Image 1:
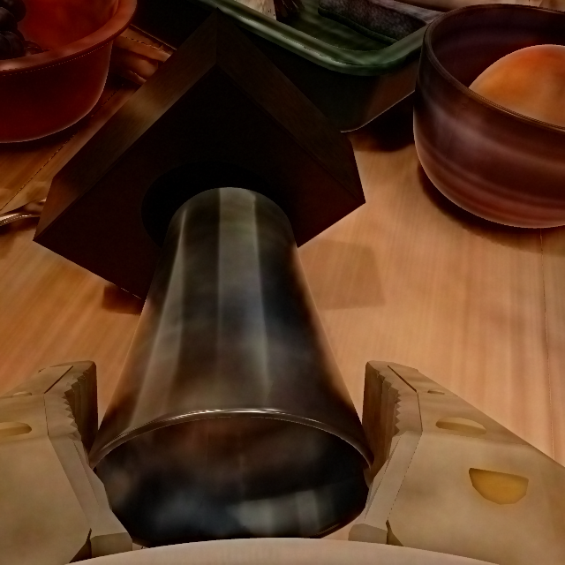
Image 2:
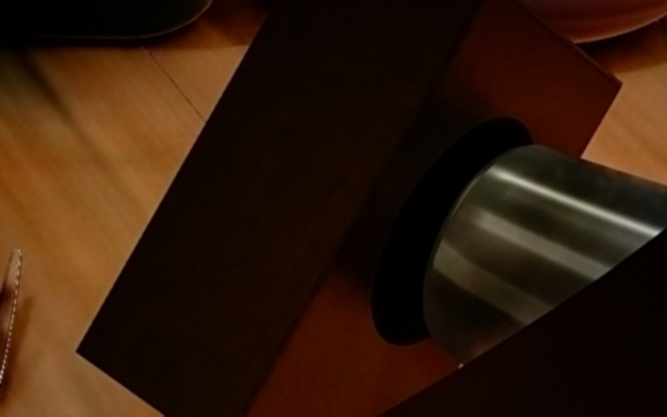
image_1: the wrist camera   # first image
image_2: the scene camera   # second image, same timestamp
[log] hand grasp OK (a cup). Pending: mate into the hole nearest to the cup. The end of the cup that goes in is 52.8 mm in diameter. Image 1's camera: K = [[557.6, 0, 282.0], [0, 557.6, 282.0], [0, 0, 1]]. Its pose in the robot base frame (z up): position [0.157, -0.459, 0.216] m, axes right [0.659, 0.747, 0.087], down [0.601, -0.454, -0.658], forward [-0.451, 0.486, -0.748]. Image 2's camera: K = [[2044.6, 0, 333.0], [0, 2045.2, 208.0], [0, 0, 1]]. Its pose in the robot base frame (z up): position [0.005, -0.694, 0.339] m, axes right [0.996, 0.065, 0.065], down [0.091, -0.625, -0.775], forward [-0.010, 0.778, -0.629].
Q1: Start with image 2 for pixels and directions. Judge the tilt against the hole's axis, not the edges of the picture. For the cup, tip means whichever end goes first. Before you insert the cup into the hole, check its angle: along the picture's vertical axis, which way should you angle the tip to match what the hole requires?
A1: Up
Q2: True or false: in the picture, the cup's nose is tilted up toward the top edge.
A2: False
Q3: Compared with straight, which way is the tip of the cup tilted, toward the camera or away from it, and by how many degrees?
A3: Away from the camera, 5°
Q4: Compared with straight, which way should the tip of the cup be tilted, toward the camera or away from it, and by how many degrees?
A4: Toward the camera, 5°
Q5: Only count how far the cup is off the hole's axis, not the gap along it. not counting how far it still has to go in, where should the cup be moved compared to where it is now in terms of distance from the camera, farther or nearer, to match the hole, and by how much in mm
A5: nearer, 8.8 mm
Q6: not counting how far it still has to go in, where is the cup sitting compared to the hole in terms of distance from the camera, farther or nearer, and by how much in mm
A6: farther, 8.8 mm
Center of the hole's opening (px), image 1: (212, 218)
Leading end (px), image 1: (230, 235)
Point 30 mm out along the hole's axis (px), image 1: (210, 275)
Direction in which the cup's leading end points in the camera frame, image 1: [-0.06, -0.68, 0.73]
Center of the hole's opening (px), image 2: (455, 233)
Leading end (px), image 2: (489, 246)
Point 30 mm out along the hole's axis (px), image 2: (570, 301)
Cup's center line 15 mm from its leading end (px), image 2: (546, 274)
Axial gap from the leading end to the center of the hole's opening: 4.3 mm
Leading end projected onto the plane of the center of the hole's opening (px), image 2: (473, 237)
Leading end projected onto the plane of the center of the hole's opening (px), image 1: (230, 228)
